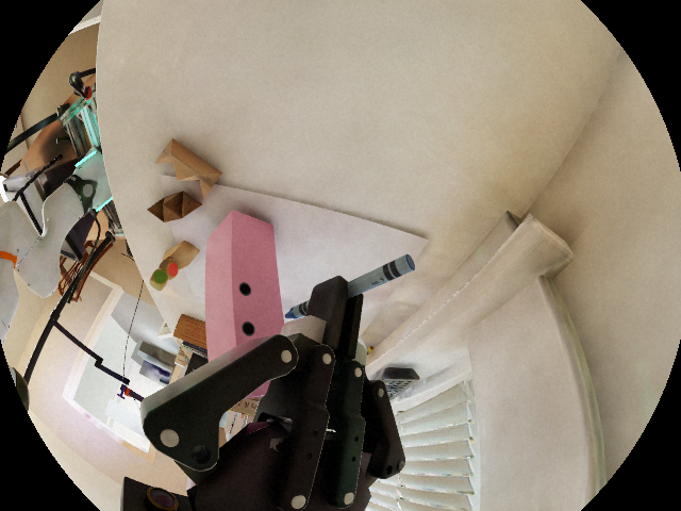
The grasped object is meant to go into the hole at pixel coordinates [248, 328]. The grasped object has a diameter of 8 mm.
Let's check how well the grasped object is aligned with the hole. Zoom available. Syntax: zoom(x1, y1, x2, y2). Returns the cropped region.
zoom(210, 270, 320, 380)
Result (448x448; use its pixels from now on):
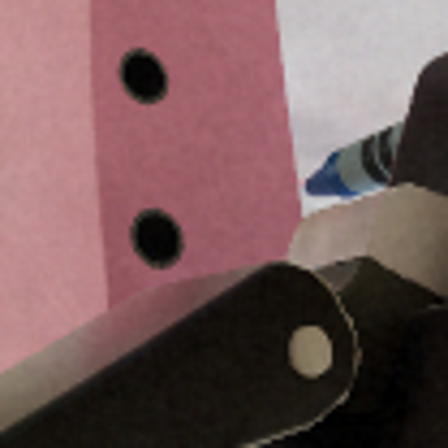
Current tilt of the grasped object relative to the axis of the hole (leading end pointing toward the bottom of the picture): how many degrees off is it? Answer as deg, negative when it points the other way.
0
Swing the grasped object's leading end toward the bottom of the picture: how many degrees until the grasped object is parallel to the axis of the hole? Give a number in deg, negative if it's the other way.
0
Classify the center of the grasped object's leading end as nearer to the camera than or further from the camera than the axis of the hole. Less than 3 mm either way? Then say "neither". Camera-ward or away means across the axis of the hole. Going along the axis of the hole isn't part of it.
Further
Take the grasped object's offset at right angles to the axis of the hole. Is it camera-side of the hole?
No.
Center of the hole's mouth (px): (157, 238)
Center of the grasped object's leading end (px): (308, 189)
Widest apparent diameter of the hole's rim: 51 px
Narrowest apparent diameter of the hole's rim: 41 px
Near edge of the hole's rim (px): (138, 246)
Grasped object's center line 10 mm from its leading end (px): (346, 174)
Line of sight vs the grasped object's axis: 39°
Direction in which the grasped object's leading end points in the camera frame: [-0.74, 0.41, 0.54]
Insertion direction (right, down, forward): [-0.76, 0.42, 0.50]
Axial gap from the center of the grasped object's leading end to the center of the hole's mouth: 2.93 cm
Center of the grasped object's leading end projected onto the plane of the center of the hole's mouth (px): (212, 228)
